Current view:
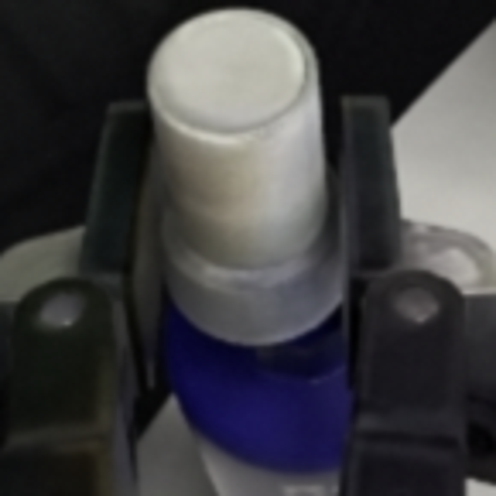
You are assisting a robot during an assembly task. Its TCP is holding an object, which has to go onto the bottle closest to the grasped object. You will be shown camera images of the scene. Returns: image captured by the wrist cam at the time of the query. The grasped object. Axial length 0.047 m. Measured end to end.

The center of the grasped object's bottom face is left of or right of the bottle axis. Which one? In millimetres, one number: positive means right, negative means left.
-5.2
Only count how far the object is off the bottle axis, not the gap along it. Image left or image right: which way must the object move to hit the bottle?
Image right
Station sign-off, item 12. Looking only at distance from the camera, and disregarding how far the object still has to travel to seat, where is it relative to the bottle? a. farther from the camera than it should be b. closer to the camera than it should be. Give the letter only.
b
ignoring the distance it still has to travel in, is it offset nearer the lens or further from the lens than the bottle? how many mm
nearer the lens, 2.5 mm
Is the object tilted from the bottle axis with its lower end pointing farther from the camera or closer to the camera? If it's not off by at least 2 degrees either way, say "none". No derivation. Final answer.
closer
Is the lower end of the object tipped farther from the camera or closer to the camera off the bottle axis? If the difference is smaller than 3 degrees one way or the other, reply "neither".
closer
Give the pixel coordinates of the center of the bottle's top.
(295, 292)
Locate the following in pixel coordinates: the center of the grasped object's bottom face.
(258, 261)
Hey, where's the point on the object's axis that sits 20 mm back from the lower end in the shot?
(248, 189)
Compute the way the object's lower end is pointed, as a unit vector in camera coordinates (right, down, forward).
[0.06, 0.60, 0.80]
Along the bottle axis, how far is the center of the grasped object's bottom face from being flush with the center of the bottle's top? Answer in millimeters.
21.6 mm
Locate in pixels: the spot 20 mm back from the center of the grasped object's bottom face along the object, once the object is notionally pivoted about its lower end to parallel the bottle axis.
(249, 207)
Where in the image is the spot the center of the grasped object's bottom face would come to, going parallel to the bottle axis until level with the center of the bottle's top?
(266, 309)
